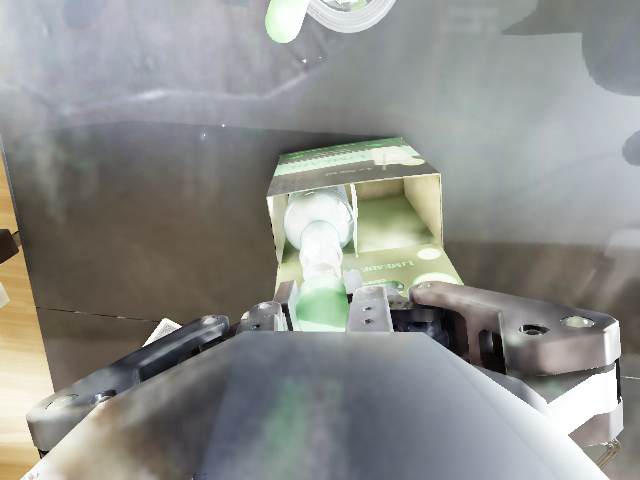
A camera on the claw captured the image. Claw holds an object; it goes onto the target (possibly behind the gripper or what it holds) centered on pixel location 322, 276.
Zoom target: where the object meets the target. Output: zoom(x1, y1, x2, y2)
zoom(260, 210, 390, 340)
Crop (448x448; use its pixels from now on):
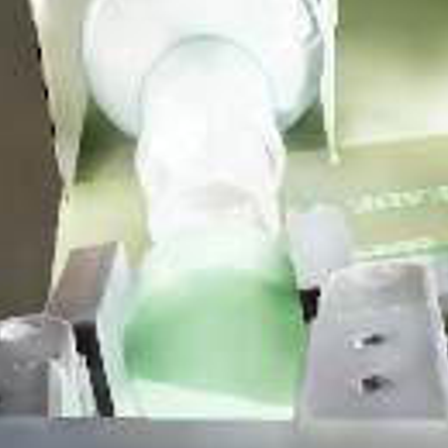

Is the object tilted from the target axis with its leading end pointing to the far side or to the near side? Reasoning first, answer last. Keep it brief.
Leading end at (217, 304)
20 mm back along its center line: (218, 356)
If it were straight, that would be at (222, 398)
The difference has a component of 37.6 px to the near side
At about 6.19 px/mm, that's 37.6 / 6.19 = 6.1 mm
Its rear end leans asin(6.1 / 20) = 18° that way, so its leading end points to the far side
=> far side

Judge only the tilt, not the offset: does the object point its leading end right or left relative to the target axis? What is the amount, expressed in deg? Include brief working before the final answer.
Leading end at (217, 304)
20 mm back along its center line: (218, 356)
If it were straight, that would be at (222, 398)
The difference has a component of 2.0 px left
At about 7.88 px/mm, that's 2.0 / 7.88 = 0.3 mm
Its rear end leans asin(0.3 / 20) = 1° that way, so its leading end points right
=> right, 1 degree

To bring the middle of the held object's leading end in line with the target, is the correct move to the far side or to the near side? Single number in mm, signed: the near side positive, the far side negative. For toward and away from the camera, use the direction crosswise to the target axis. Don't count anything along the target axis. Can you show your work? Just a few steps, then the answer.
Leading end at (217, 304), target at (213, 229)
Gap along the axis ≈ 19.1 mm
Pushed straight on, it lands at (213, 230)
Its miss has a component of 0.7 px to the far side
Scale that way ≈ 5.4 px/mm
Offset = 0.7 / 5.4 = 0.1 mm
=> 0.1

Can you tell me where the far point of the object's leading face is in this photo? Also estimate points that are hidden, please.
(221, 386)

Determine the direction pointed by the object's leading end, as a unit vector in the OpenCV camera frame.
[0.00, -0.17, 0.99]

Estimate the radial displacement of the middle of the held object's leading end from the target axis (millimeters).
0.2 mm
